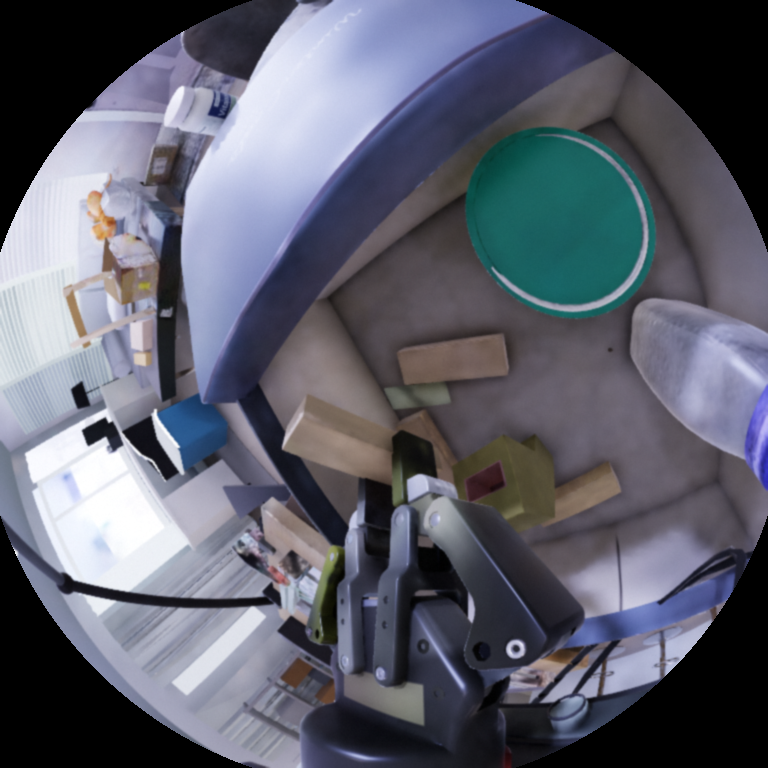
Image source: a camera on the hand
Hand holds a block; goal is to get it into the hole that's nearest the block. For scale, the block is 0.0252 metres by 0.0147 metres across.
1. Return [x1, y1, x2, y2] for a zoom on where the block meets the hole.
[230, 300, 590, 660]
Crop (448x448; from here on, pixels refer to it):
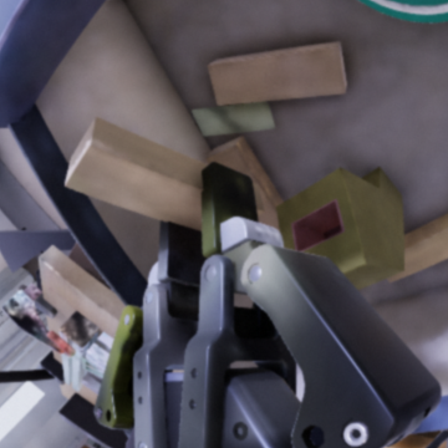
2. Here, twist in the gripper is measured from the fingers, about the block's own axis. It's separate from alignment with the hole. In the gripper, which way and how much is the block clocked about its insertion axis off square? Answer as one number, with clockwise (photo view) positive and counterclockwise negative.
-6°
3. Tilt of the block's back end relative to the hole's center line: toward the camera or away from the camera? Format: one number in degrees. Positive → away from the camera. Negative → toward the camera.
1
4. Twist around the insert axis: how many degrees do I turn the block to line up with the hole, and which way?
8°, clockwise
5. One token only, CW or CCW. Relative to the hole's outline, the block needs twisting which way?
CW
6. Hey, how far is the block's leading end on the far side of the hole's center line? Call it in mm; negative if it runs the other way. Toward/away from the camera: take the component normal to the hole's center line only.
16.1
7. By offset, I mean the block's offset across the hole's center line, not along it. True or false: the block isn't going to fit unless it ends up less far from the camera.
True
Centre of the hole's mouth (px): x=316, y=227
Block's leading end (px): x=243, y=213
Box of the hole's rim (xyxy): [293, 201, 342, 252]
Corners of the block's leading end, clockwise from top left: x=223, y=213, x=258, y=184, x=265, y=211, x=227, y=240
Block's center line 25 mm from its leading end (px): x=196, y=197
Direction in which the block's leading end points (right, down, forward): [0.83, 0.41, 0.39]
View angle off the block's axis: 52 deg
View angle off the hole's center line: 39 deg
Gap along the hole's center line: 31.7 mm
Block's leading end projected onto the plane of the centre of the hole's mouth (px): x=290, y=227
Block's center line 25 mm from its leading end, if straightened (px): x=197, y=197
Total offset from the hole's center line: 16.6 mm
